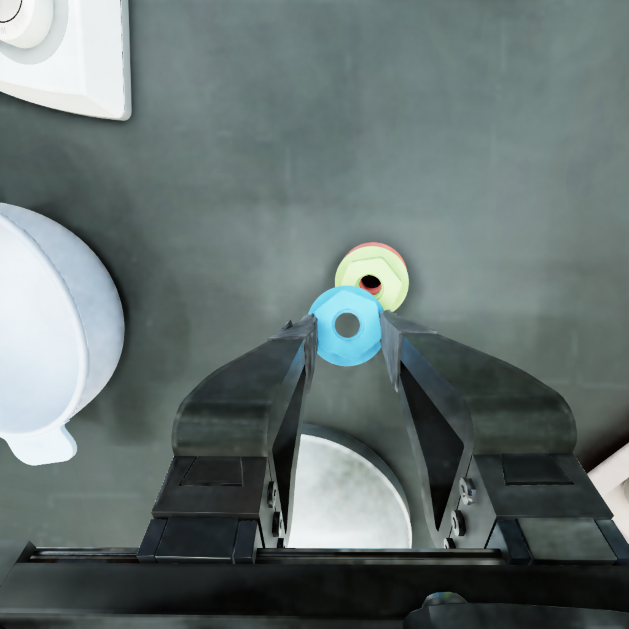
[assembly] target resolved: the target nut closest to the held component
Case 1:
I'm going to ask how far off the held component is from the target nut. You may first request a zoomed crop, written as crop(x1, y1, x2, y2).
crop(250, 230, 450, 430)
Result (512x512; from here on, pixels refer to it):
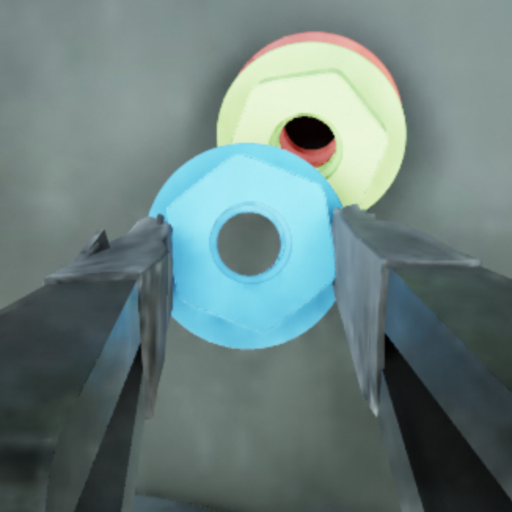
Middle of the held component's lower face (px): (246, 245)
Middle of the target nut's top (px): (305, 150)
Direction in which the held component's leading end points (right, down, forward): [0.04, 0.06, 1.00]
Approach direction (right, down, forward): [0.21, -0.27, 0.94]
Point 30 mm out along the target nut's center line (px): (290, 194)
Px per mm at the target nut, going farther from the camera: 5.8
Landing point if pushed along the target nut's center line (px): (253, 229)
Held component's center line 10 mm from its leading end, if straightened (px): (238, 264)
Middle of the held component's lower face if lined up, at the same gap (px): (301, 162)
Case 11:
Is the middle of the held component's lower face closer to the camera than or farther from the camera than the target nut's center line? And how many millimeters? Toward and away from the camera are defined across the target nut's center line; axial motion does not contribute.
Farther, 16 mm
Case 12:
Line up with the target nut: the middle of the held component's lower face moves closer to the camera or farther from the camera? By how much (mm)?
Closer, 16 mm
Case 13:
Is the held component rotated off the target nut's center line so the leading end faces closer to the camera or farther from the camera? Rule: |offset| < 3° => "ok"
Farther
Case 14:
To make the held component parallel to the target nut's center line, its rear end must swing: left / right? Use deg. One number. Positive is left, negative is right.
+2
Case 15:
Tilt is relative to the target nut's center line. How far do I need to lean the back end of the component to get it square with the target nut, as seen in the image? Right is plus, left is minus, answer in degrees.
-2°
